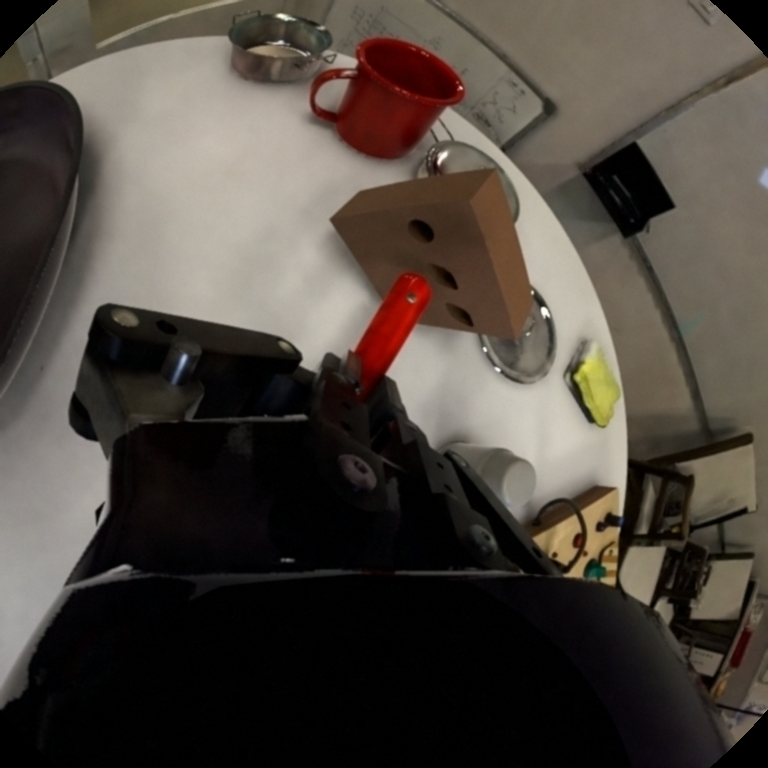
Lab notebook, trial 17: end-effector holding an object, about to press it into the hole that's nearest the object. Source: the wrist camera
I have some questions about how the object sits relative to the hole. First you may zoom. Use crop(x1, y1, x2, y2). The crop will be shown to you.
crop(280, 220, 460, 400)
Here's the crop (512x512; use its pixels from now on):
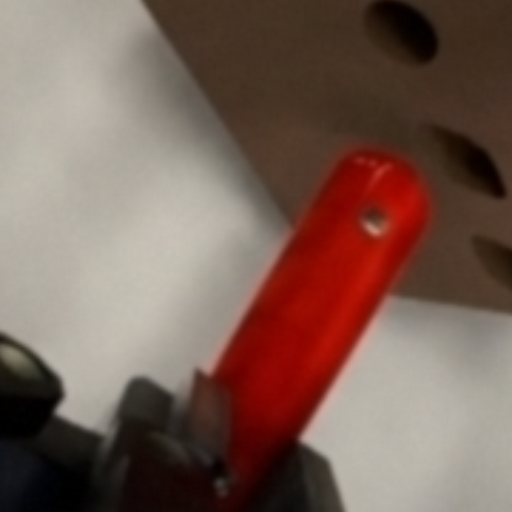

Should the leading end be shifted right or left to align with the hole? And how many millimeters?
right, 9 mm

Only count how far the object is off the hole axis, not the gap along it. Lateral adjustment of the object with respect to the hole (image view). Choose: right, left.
Right

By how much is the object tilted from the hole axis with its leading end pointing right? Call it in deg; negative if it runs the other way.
-4

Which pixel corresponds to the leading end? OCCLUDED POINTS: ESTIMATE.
[400, 164]

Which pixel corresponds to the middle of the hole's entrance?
[462, 160]

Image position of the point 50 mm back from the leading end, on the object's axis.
[263, 391]

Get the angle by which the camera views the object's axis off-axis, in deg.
55°

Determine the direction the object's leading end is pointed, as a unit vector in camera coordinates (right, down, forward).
[0.47, -0.83, 0.28]

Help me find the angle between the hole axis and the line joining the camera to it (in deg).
52°

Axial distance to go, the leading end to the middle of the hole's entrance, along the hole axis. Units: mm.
10 mm

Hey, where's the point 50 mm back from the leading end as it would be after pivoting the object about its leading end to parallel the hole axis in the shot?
[247, 378]

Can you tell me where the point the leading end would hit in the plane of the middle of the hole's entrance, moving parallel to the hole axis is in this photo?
[426, 129]

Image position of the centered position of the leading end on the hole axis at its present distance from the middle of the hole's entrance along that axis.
[438, 195]
